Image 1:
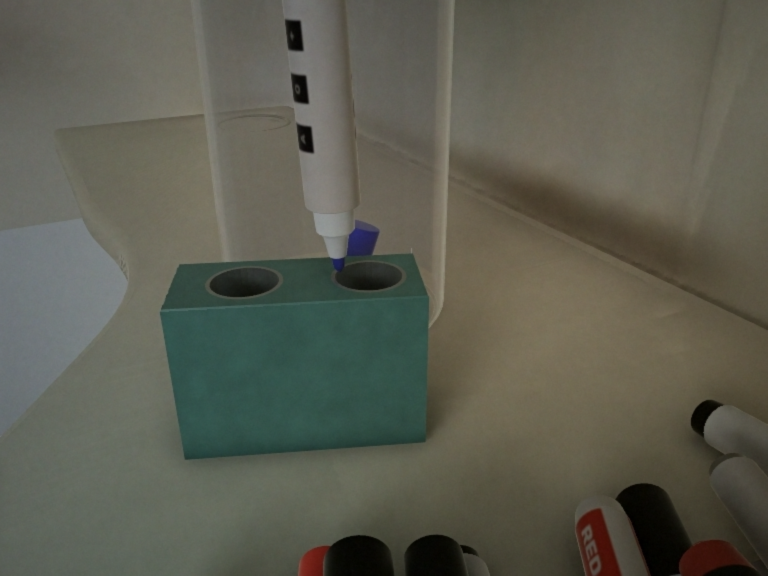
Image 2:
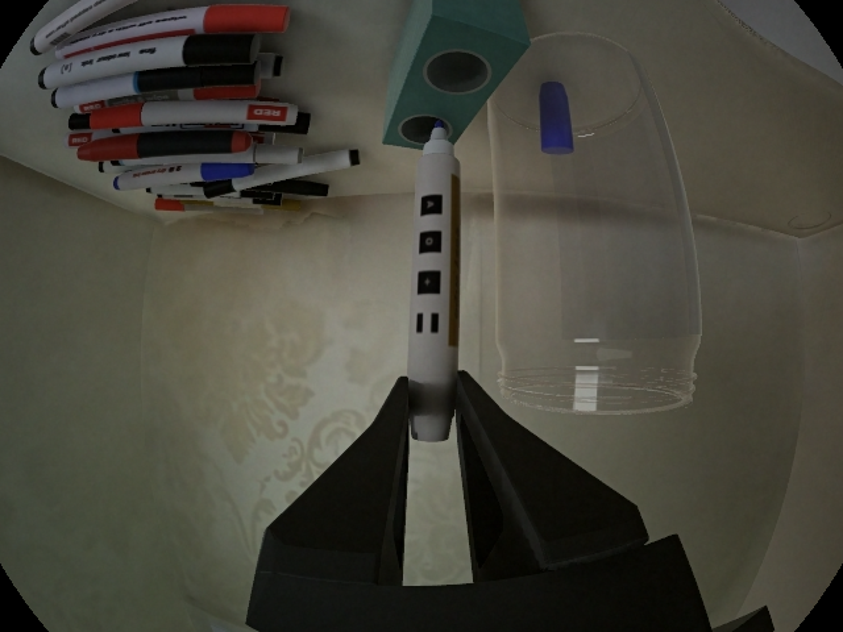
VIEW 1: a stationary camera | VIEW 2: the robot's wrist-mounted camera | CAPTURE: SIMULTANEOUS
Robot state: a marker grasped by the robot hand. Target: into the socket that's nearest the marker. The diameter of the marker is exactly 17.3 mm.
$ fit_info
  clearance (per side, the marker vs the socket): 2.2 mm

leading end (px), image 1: (339, 271)
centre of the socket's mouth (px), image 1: (368, 275)
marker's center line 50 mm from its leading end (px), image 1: (325, 117)
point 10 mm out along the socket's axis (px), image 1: (368, 246)
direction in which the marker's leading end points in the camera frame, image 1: [0.05, 0.88, 0.47]
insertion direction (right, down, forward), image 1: [0.01, 0.90, 0.44]
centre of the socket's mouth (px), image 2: (425, 130)
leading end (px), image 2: (439, 121)
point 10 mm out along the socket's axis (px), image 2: (424, 148)
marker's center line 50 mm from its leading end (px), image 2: (437, 224)
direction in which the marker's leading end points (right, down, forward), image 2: [0.04, -0.99, 0.14]
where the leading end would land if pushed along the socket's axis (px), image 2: (439, 120)
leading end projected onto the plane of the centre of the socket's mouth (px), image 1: (339, 272)
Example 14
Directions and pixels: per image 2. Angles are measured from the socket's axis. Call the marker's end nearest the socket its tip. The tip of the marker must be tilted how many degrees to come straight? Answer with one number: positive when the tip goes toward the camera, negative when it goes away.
+3°
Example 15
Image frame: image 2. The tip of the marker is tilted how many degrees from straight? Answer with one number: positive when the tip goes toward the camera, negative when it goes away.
-3°
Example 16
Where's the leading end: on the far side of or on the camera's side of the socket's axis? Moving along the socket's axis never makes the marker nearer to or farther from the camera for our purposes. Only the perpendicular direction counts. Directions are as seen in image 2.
camera's side
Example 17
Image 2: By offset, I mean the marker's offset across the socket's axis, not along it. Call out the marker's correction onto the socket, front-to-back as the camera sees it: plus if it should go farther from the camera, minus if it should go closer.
+7.8 mm
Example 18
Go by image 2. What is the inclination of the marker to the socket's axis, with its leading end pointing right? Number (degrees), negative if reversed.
1
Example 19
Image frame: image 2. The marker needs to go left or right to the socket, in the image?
Left
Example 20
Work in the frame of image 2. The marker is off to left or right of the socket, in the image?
Right
